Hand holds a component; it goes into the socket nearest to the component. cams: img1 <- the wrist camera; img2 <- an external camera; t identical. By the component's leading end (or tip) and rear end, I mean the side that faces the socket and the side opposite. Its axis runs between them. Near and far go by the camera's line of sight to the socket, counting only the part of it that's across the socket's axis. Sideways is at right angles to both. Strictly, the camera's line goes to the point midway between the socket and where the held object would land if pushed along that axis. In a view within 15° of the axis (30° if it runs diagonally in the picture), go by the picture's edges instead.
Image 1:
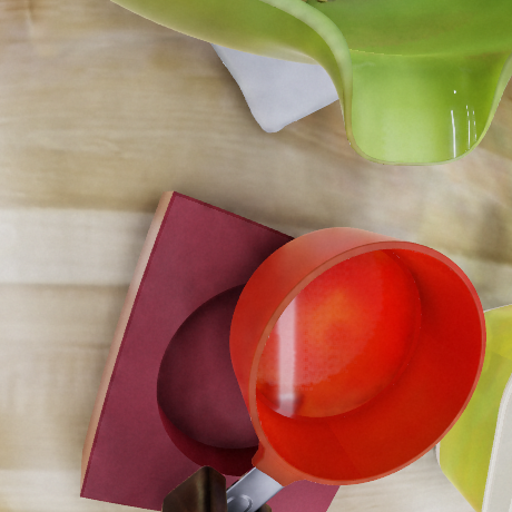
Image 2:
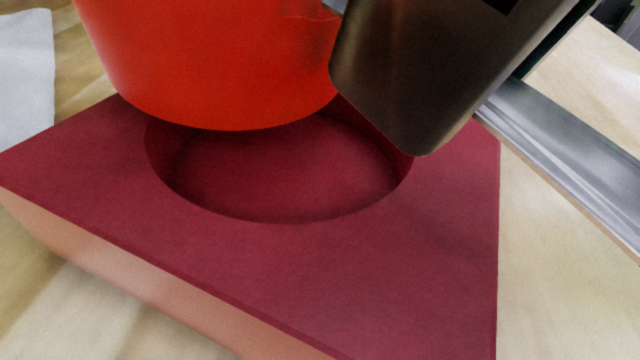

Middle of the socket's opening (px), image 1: (264, 387)
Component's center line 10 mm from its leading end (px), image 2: (232, 30)
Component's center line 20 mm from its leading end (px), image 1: (359, 356)
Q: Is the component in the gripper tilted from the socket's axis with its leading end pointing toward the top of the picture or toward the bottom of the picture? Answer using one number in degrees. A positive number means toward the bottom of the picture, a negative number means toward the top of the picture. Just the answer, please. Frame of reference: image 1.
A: -4
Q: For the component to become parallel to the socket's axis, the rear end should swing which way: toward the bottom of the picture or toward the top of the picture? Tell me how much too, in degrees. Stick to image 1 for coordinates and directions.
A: 4° up
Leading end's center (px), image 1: (333, 332)
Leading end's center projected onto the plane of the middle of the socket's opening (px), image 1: (327, 328)
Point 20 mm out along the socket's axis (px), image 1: (285, 413)
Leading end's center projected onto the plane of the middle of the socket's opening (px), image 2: (236, 76)
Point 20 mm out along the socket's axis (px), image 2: (287, 48)
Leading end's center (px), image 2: (235, 62)
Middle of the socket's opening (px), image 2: (286, 119)
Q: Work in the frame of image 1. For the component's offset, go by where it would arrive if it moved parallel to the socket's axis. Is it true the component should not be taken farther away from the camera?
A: Yes
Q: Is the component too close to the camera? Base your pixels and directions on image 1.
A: No.
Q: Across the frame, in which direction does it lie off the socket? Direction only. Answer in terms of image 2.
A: left
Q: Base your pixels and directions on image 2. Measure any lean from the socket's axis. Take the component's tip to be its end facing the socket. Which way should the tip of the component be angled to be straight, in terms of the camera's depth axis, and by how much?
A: Toward the camera, 4°
